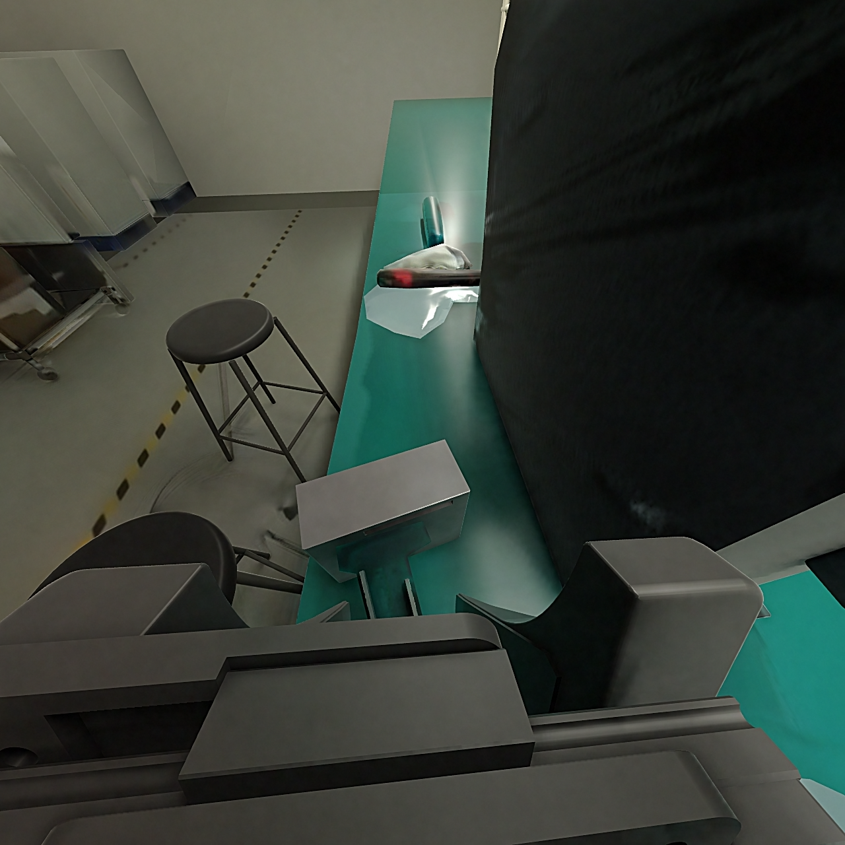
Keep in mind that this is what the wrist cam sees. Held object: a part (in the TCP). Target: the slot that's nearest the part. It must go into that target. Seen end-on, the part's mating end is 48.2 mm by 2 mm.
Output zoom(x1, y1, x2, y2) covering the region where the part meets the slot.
zoom(170, 410, 480, 720)
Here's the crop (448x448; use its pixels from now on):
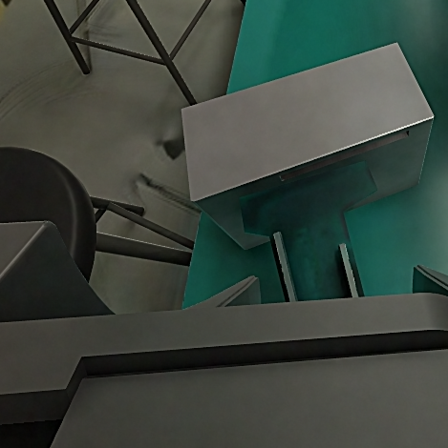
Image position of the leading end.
(303, 177)
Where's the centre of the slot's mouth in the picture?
(346, 155)
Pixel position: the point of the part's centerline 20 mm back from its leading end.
(318, 234)
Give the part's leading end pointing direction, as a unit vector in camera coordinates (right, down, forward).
[-0.32, -0.79, 0.52]
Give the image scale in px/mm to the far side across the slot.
1.0
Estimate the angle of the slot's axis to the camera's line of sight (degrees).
69
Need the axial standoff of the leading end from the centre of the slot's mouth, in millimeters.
3.4
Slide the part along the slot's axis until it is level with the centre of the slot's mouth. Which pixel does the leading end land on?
(301, 168)
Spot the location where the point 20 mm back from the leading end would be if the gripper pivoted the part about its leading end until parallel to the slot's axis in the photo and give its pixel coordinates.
(318, 232)
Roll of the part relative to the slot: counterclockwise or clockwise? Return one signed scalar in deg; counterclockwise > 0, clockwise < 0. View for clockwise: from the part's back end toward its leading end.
-3
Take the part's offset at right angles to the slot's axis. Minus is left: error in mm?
-17.5 mm
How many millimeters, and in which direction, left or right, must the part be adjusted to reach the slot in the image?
17.5 mm, right
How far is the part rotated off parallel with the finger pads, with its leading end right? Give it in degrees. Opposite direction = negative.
-15
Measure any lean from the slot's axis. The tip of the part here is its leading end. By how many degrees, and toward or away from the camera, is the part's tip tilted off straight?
5 degrees, toward the camera.
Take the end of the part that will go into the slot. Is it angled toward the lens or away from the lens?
Toward the lens
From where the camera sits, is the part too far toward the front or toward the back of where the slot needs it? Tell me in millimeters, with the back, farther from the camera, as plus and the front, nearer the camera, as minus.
-2.6 mm
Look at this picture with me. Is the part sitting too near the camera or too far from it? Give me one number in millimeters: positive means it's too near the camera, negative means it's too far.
+2.6 mm
